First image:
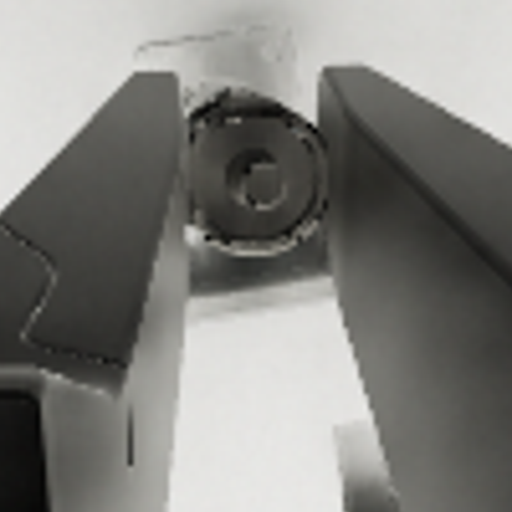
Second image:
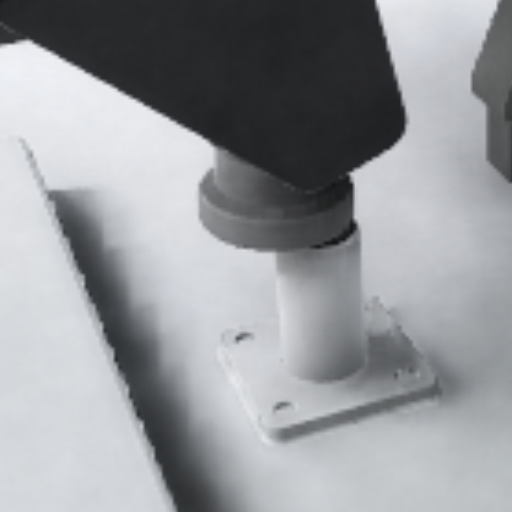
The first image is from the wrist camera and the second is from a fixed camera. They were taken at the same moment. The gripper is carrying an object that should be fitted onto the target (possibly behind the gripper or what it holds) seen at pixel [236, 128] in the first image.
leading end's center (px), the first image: (240, 167)
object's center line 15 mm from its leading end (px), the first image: (255, 179)
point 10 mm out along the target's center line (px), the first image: (246, 139)
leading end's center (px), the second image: (276, 214)
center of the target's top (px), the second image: (315, 227)
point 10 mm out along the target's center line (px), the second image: (309, 133)
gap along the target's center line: 2.1 mm
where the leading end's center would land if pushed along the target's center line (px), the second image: (278, 234)
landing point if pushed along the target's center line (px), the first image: (238, 165)

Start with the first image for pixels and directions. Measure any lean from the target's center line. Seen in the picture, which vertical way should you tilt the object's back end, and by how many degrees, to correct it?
Down, 4°

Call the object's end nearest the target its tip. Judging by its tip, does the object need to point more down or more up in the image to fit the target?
up

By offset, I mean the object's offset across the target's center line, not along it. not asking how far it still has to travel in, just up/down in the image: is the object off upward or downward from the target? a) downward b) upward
a

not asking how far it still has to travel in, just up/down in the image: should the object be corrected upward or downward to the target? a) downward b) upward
b

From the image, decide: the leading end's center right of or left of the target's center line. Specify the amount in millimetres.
0.2 mm right
